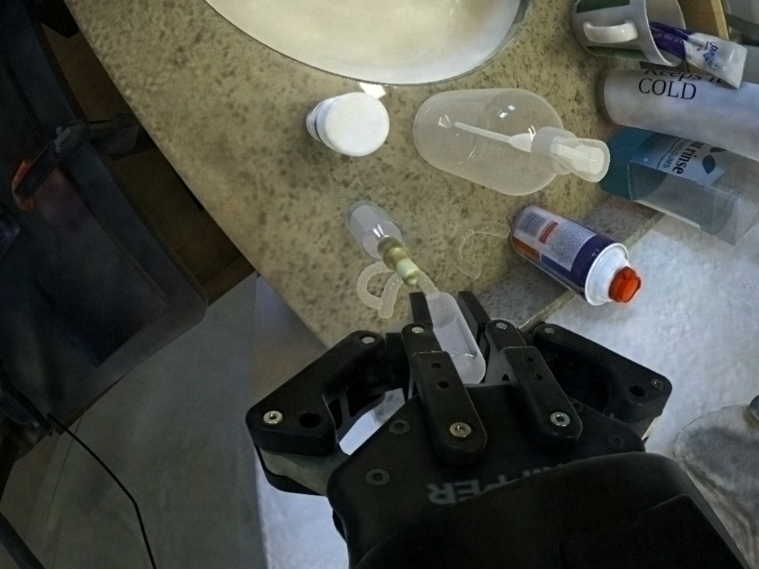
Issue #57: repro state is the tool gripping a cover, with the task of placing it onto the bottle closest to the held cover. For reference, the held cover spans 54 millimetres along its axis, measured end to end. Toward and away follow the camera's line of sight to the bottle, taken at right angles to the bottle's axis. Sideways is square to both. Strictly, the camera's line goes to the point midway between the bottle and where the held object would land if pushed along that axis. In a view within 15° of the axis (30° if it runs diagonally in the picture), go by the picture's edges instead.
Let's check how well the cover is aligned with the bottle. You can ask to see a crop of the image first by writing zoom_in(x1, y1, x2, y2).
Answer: zoom_in(370, 220, 520, 370)
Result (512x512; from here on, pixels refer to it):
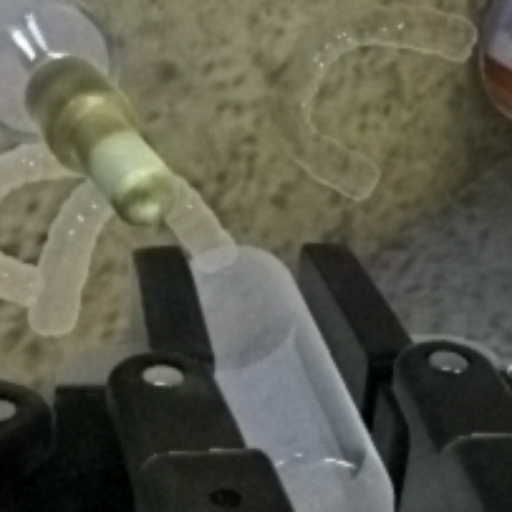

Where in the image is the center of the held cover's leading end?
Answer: (230, 309)

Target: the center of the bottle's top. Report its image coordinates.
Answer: (148, 198)

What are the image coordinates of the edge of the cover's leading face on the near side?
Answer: (191, 257)

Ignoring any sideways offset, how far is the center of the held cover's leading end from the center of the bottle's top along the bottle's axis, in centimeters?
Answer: 3.44 cm

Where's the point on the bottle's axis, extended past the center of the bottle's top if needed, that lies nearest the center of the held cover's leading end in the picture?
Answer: (230, 299)

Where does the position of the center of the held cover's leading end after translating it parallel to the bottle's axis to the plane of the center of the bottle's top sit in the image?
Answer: (149, 207)

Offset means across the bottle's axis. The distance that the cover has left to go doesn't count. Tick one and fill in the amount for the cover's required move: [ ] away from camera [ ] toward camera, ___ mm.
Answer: Toward camera, 1.5 mm

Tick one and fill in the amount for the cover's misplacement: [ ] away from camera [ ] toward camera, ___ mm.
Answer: Away from camera, 1.5 mm

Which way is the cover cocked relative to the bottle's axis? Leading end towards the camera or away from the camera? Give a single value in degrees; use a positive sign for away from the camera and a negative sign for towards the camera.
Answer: 14

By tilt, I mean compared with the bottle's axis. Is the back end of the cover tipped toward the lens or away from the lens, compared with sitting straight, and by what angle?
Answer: Toward the lens, 14°

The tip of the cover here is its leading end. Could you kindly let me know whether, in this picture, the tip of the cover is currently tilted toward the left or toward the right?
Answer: The tip is tilted toward the right.

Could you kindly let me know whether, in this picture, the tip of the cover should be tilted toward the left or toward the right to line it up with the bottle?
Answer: The tip should be tilted toward the left.
